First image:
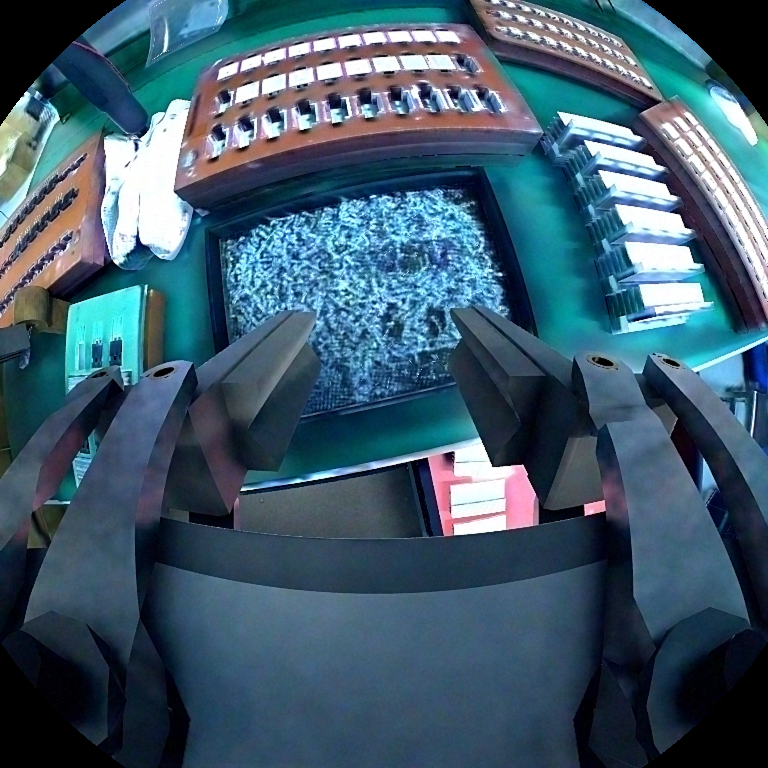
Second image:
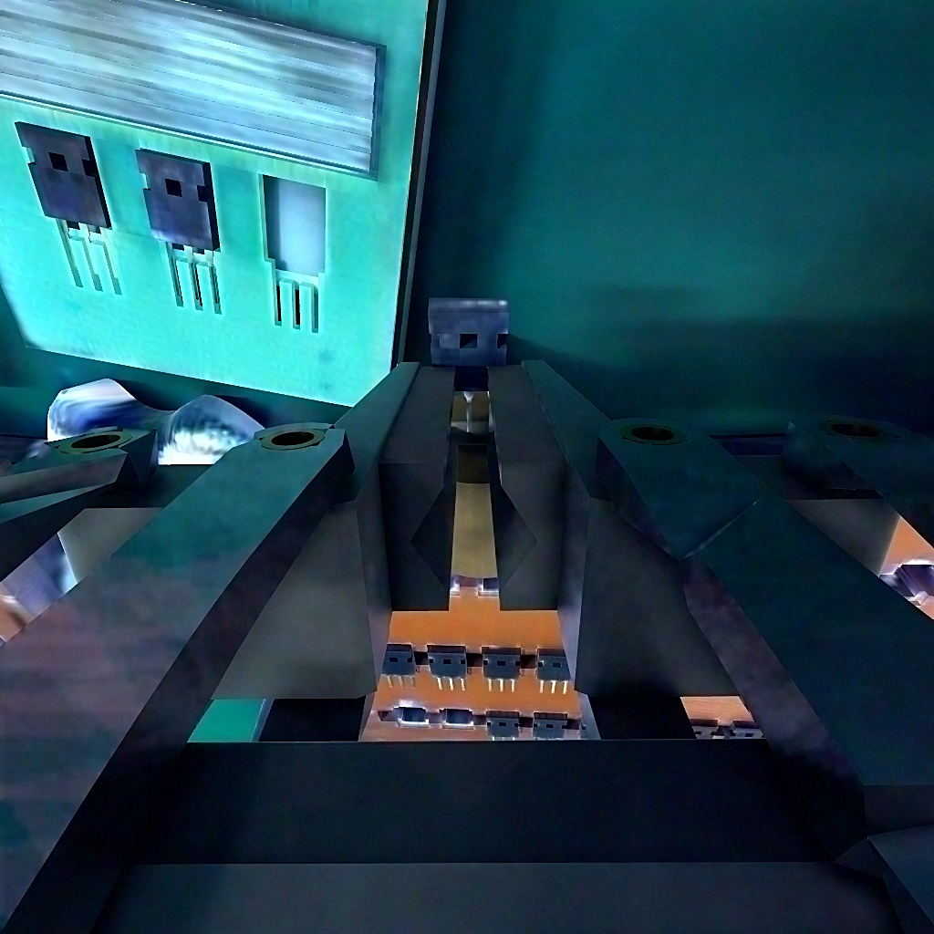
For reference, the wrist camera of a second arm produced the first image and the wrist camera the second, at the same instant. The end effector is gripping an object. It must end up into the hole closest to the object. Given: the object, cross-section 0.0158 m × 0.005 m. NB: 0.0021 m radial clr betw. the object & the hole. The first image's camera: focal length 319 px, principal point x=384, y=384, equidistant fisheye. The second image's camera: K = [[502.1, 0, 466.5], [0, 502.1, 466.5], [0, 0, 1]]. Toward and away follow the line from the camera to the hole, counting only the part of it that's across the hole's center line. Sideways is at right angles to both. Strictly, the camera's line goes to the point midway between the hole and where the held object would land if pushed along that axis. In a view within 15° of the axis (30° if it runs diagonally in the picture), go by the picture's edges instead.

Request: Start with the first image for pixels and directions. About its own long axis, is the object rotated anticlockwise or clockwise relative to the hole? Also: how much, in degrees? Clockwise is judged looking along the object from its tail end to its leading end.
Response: 2° anticlockwise
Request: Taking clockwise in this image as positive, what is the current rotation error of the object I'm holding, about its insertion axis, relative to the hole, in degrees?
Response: -2°
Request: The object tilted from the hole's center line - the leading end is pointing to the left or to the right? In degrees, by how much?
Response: 12° right
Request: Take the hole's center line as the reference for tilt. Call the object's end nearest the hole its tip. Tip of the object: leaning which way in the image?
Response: Right
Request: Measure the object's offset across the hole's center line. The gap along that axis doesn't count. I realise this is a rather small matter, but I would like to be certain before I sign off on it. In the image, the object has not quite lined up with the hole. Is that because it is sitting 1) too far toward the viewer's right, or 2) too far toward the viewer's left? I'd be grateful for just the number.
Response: 2
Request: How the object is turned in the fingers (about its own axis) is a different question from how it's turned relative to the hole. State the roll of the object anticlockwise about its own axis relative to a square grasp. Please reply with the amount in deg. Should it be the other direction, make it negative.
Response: -1
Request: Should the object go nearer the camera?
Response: No
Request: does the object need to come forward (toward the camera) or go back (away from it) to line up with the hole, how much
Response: back, 3.9 mm
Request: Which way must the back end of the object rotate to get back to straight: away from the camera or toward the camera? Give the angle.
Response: Away from the camera, 4°
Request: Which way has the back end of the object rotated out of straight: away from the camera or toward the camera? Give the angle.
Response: Toward the camera, 4°
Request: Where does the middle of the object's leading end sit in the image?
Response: x=29, y=328
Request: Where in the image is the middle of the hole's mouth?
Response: x=30, y=327
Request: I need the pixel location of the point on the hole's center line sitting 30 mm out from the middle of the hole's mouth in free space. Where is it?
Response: x=31, y=358
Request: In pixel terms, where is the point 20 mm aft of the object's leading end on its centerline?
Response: x=25, y=348
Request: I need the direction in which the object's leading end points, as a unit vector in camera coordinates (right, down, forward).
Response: [-0.21, -0.96, 0.20]
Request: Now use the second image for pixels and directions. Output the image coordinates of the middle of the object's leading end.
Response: x=469, y=431
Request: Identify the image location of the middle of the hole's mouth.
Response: x=480, y=432
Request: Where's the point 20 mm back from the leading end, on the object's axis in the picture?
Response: x=468, y=370
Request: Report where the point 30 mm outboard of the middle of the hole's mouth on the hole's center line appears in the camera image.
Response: x=478, y=323
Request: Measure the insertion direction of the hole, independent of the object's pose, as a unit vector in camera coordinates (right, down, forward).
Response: [0.04, 0.77, 0.63]
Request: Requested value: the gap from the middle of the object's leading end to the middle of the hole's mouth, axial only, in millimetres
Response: 2.7
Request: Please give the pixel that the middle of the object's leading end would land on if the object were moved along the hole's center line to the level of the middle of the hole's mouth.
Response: x=469, y=439
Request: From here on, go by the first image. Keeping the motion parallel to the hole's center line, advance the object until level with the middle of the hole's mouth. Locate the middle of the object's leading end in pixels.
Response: x=29, y=326
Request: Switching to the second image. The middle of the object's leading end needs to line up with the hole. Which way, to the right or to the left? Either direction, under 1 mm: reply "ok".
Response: right
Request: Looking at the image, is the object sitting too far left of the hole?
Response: Yes
